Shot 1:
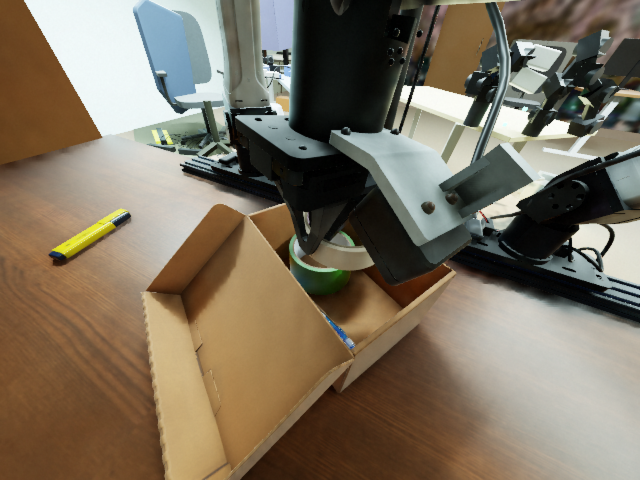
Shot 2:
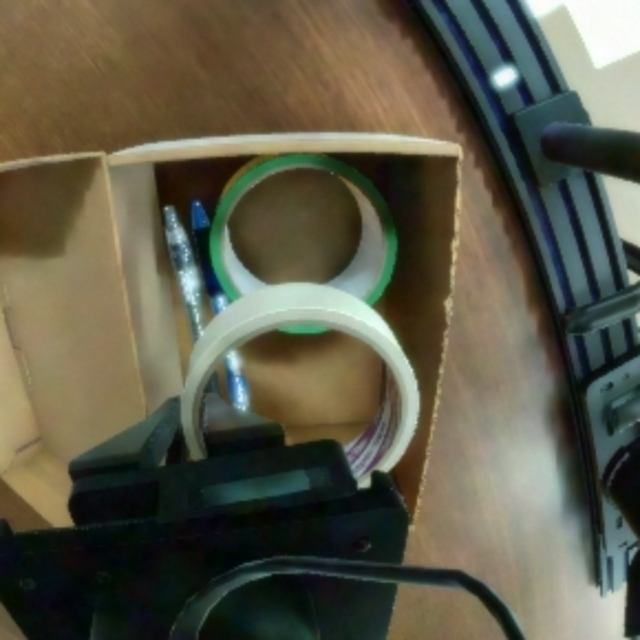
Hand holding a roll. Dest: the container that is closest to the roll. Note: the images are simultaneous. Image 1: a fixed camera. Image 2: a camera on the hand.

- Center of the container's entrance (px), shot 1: [340, 241]
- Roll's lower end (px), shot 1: [342, 236]
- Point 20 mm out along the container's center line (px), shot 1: [342, 227]
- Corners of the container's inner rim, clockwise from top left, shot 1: [248, 216], [335, 189], [451, 272], [350, 351]
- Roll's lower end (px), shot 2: [296, 386]
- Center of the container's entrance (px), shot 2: [293, 372]
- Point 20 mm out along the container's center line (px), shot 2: [297, 396]
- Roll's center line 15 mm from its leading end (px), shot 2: [299, 406]
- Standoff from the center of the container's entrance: 8.9 mm
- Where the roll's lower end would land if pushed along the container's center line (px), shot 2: [294, 376]
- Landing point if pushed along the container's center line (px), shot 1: [341, 242]
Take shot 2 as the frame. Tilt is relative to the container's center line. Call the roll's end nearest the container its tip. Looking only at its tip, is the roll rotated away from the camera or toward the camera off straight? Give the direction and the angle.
Toward the camera, 2°
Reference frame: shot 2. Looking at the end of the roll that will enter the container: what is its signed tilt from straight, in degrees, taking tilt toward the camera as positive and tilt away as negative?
2°
